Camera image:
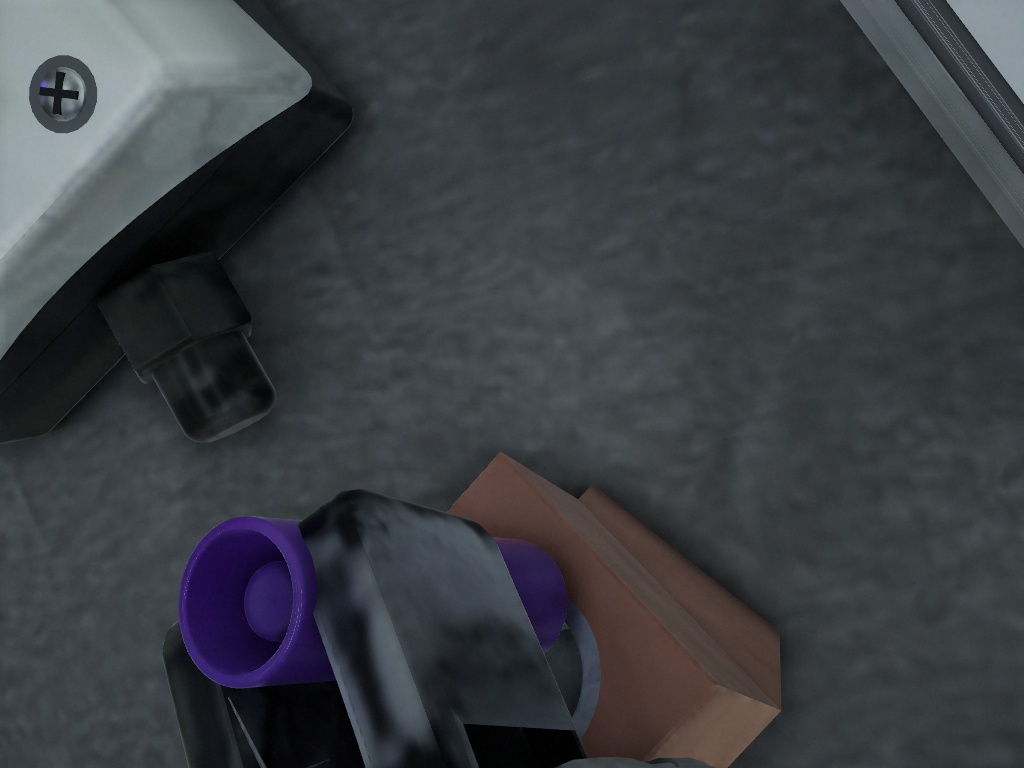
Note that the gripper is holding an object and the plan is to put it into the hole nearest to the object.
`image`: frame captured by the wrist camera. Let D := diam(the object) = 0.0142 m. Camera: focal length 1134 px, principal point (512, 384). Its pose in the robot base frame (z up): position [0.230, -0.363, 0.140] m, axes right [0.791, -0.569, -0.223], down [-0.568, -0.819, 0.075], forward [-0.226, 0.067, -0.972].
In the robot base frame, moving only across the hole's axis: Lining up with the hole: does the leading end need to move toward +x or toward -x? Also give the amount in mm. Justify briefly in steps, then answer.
Move toward the bottom of the picture ≈ 8.1 mm, along [-0.73, -0.59, 0.34]
Move further from the camera ≈ -1.7 mm, along [-0.68, 0.63, -0.37]
x: 8.1 × -0.73 + -1.7 × -0.68 = -4.8 mm
Answer: -x, 4.8 mm
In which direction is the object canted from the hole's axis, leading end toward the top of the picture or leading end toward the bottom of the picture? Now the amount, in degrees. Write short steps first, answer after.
Leading end at (513, 601)
30 mm back along its center line: (349, 601)
If it were straight, that would be at (359, 539)
The difference has a component of 62.1 px toward the bottom of the picture
At about 10.99 px/mm, that's 62.1 / 10.99 = 5.7 mm
Its rear end leans asin(5.7 / 30) = 11° that way, so its leading end points toward the top of the picture
Answer: Up, 11 degrees
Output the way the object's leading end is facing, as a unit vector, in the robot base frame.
[0.12, -0.36, -0.92]
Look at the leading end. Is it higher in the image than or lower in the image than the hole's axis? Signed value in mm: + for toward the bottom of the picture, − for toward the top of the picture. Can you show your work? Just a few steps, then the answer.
Leading end at (513, 601), hole at (512, 677)
Gap along the axis ≈ 2.3 mm
Pushed straight in, it lands at (522, 605)
Its miss has a component of 71.7 px toward the top of the picture
Scale that way ≈ 8.88 px/mm
Offset = 71.7 / 8.88 = 8.1 mm
Answer: -8.1
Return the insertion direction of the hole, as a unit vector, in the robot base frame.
[0.00, -0.50, -0.86]
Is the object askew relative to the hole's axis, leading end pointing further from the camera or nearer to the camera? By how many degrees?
Further, 2 degrees
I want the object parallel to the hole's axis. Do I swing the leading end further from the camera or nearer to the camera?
Nearer
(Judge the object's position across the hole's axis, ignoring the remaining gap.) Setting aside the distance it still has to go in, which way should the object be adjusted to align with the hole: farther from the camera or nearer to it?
Nearer
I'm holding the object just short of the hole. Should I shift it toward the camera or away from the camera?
I should shift it toward the camera.
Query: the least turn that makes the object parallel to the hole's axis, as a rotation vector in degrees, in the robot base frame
[-9, 6, -3]
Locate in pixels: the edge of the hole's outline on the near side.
(578, 702)
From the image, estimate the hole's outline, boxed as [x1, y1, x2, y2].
[446, 600, 582, 759]
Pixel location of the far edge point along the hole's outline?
(451, 655)
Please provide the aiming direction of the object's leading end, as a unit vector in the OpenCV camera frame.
[0.50, 0.16, 0.85]
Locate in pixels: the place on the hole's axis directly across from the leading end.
(502, 675)
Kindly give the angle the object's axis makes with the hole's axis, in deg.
11 degrees
